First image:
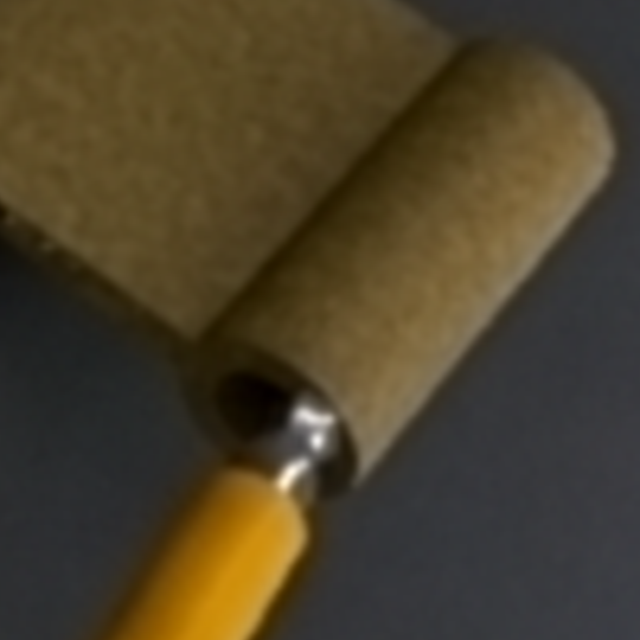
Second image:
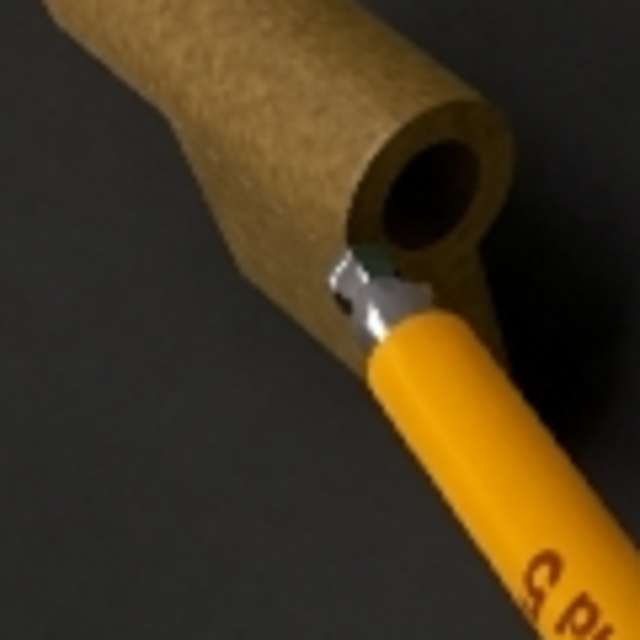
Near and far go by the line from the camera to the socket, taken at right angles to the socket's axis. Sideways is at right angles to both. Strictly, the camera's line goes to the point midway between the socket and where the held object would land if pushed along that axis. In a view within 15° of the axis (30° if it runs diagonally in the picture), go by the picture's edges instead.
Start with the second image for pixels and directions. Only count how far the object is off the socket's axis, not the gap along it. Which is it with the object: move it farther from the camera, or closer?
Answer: Move it farther from the camera, 6 mm.

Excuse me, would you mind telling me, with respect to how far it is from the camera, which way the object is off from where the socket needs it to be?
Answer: Too near the camera

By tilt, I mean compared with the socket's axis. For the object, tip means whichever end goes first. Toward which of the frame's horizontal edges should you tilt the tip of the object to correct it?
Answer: Toward the bottom edge

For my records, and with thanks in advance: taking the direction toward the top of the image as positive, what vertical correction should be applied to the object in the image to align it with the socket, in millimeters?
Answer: +7 mm

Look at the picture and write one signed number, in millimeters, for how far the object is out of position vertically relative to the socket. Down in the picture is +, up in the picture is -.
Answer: +7 mm

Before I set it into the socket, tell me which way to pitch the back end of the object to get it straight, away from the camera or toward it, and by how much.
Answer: Away from the camera by 11°

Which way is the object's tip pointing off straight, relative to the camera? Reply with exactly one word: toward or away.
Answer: away
